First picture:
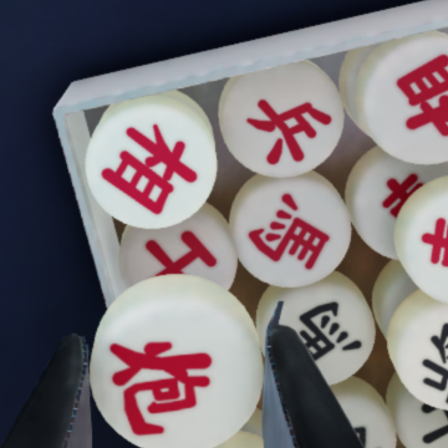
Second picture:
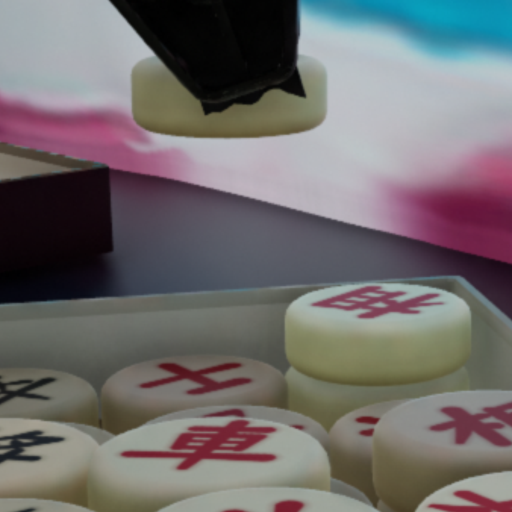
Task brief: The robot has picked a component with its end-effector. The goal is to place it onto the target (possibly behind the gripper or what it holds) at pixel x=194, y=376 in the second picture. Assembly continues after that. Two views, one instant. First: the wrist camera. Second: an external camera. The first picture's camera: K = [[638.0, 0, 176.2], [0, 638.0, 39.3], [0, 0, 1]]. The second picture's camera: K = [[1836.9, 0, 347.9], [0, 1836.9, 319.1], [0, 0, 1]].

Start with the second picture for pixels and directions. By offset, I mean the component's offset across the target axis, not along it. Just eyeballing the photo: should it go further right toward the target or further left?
It should go further left.
